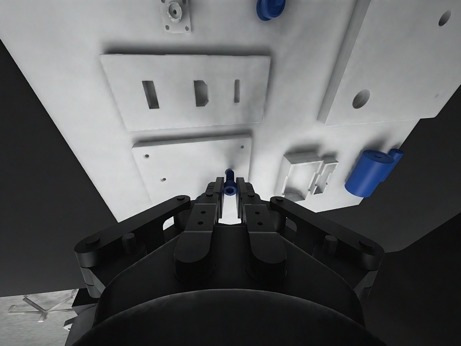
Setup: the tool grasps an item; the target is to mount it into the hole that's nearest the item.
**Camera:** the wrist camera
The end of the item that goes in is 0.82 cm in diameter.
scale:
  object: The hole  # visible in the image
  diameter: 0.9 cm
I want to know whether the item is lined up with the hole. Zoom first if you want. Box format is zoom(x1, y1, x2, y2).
zoom(190, 120, 290, 220)
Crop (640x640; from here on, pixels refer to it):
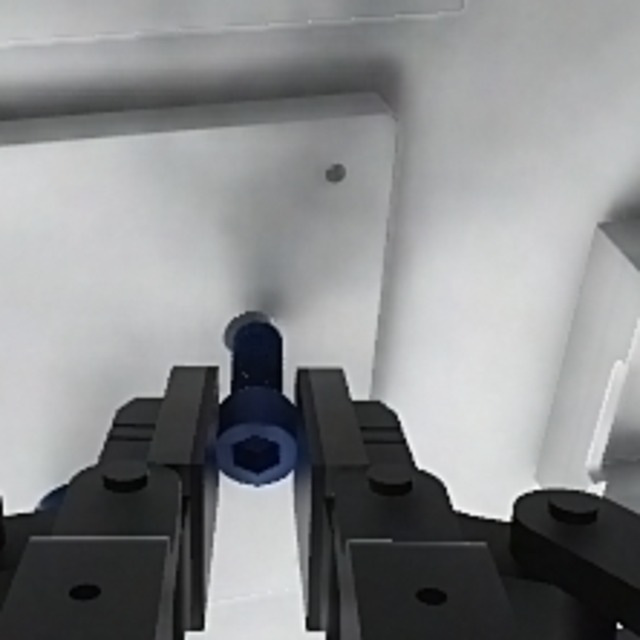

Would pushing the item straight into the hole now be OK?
Not yet. Swing the item's back end 12 deg right and 5 deg to the far side, pivoting on its leading end. Shift the item 0.09 cm left and 0.25 cm to the far side. Then guide it straight in.

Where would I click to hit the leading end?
(257, 339)

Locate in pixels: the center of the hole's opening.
(250, 334)

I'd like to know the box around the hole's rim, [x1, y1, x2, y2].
[224, 312, 275, 355]

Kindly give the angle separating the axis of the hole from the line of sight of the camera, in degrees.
39 deg

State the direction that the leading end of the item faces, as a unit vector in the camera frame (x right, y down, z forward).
[0.00, -0.60, 0.80]

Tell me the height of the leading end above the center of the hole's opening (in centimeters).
0.50 cm

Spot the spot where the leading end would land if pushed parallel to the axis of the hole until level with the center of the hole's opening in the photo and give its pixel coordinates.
(250, 321)
